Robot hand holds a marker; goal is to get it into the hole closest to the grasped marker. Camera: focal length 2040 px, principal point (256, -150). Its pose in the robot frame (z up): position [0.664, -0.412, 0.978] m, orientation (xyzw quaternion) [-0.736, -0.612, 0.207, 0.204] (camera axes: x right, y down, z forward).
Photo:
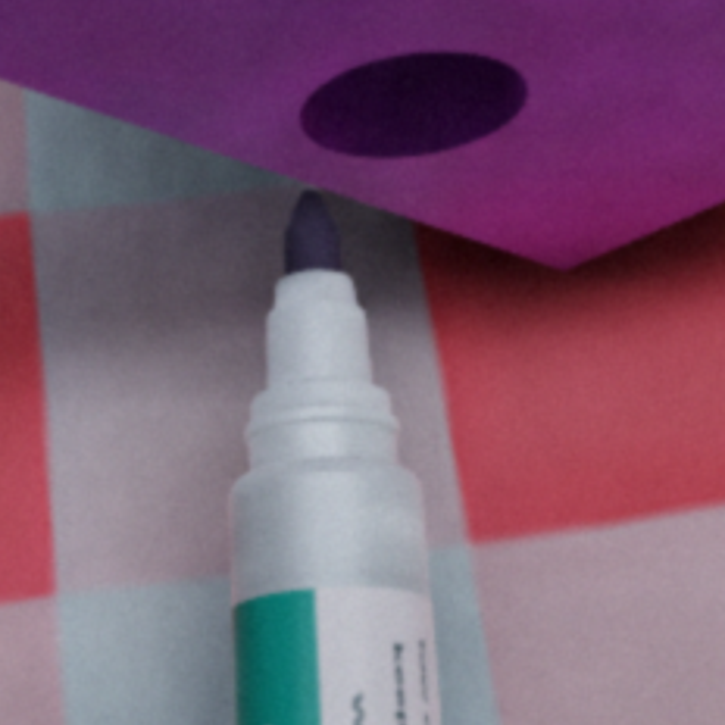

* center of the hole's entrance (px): (413, 107)
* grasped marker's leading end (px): (309, 190)
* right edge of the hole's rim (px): (527, 91)
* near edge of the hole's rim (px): (408, 53)
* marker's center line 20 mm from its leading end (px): (321, 410)
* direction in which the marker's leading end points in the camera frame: [-0.03, -0.85, 0.52]
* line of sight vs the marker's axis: 68.2 deg
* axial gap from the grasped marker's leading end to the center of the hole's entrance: 3.1 mm
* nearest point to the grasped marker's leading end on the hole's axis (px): (418, 138)
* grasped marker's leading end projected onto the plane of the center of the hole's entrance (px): (305, 160)
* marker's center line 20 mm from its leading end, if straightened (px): (336, 406)

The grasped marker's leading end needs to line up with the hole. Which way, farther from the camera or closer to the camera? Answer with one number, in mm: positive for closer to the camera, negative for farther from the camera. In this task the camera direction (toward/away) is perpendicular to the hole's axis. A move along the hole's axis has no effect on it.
+7.8

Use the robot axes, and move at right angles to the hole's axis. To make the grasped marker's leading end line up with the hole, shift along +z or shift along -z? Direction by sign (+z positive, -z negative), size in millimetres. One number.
+8.2

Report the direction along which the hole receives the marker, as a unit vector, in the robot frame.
[-1.00, 0.07, 0.00]

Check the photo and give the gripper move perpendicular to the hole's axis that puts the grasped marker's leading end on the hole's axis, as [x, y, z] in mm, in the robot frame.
[0.7, 9.8, 8.2]

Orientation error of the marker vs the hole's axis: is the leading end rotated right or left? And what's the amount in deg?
4.0 deg right

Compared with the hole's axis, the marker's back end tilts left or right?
left

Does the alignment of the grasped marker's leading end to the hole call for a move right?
yes

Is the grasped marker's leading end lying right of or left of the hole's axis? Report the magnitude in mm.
10.2 mm left

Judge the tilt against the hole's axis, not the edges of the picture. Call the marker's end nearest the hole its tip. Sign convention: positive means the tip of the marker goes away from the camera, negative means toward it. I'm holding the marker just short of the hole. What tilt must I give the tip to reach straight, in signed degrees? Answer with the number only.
2.2

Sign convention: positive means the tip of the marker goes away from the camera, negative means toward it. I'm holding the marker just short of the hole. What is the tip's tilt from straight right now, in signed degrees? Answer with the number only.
-2.2
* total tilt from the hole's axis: 4.6 deg
